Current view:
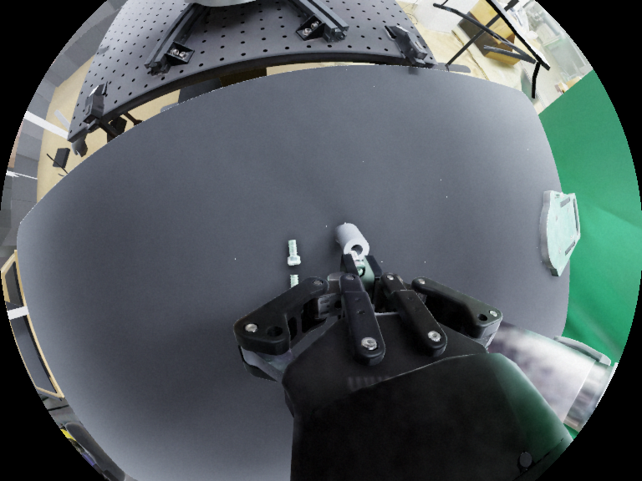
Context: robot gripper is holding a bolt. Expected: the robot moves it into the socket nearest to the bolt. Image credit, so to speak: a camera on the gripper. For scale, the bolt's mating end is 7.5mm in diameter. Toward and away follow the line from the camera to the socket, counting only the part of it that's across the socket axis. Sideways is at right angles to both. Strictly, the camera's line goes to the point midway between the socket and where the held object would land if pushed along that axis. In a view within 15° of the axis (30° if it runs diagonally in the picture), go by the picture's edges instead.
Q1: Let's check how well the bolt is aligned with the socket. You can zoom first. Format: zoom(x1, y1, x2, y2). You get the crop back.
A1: zoom(320, 220, 420, 320)
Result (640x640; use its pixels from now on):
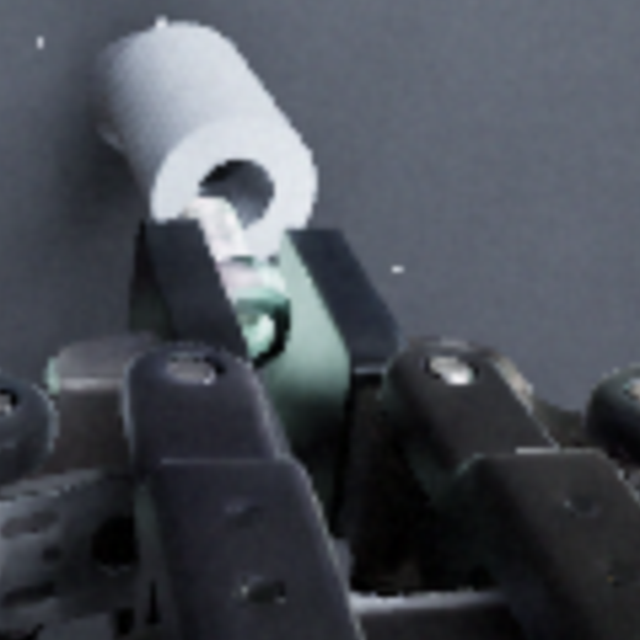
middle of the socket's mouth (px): (235, 195)
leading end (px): (206, 221)
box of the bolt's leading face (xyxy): [176, 196, 234, 246]
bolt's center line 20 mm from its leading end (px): (239, 314)
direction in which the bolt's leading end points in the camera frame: [-0.08, -0.49, 0.87]
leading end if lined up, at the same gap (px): (241, 206)
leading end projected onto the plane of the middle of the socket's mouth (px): (200, 210)
